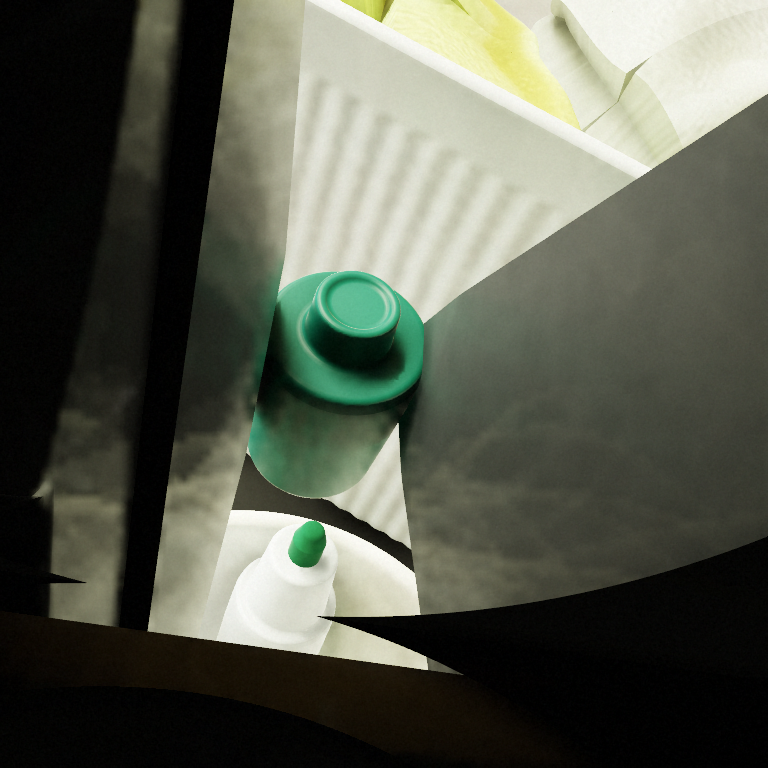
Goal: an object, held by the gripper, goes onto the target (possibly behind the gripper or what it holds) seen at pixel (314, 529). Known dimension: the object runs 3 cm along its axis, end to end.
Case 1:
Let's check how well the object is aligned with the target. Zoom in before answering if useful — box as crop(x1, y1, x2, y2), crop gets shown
crop(160, 260, 500, 600)
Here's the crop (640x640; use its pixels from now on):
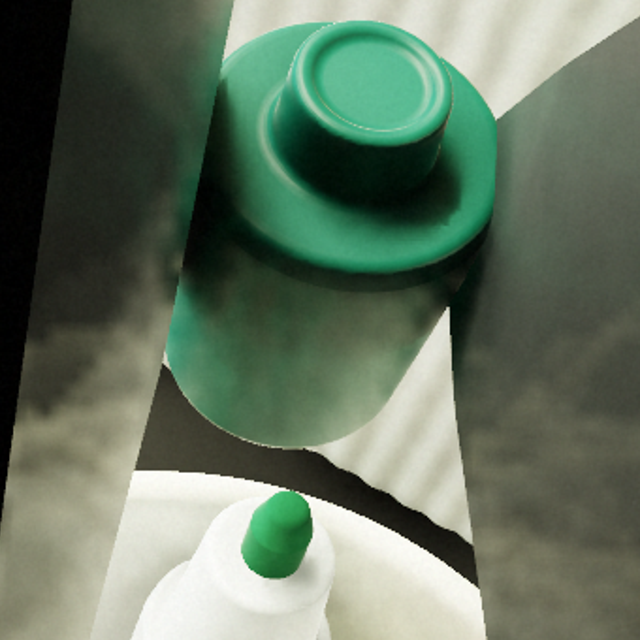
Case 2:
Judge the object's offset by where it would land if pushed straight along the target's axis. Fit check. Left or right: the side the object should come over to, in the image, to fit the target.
Right
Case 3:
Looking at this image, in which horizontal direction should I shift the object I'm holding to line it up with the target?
To the right.
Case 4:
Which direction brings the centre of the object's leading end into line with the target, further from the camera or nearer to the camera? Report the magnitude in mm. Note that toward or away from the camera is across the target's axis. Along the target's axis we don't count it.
Nearer, 1.0 mm
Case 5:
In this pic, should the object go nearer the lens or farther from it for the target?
Nearer
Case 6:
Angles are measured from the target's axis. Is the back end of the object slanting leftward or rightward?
It slants leftward.
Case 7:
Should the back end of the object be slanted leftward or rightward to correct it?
It should be slanted rightward.
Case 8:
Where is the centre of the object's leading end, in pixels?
[283, 345]
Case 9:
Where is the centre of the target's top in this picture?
[290, 508]
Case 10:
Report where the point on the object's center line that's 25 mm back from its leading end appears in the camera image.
[352, 125]
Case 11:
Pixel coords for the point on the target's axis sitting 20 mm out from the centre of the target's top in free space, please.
[351, 384]
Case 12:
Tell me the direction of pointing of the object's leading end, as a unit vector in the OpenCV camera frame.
[-0.22, 0.57, 0.79]
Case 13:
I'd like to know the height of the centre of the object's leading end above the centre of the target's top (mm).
19.5 mm
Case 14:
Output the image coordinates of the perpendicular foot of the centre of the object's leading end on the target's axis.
[350, 388]
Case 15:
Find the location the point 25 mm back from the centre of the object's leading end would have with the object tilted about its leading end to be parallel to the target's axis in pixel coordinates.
[373, 130]
